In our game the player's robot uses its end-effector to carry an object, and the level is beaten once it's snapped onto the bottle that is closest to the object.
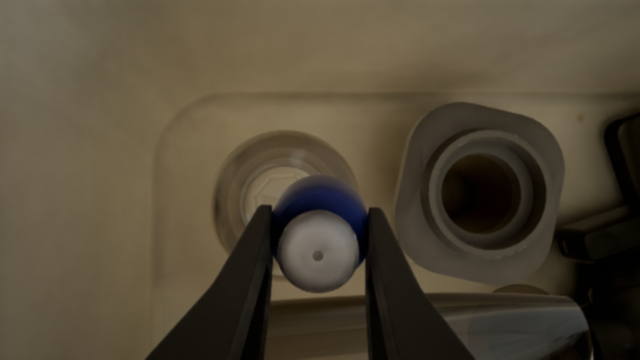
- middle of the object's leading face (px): (320, 221)
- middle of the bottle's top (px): (285, 206)
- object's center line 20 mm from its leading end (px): (318, 242)
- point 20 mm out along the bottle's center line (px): (285, 207)
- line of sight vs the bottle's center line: 1°
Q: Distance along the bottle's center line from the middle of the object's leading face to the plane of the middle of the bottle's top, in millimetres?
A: Hard to tell from nearly end-on: about 0 to 14 mm. A look from the side would help.
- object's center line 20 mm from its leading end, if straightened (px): (325, 224)
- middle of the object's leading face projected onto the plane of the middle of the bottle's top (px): (319, 221)
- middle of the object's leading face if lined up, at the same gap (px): (285, 207)
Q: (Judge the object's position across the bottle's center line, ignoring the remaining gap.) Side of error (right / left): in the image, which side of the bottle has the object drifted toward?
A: Right
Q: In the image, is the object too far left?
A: No
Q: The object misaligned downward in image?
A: Yes
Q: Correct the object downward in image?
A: No
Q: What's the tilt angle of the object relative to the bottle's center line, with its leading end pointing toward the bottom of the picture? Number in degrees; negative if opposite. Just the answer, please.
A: -13
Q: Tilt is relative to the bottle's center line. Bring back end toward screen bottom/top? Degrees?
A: Toward screen top, 13°
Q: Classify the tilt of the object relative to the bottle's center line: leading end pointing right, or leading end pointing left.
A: right
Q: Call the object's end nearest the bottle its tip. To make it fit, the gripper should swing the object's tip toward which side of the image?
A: Left
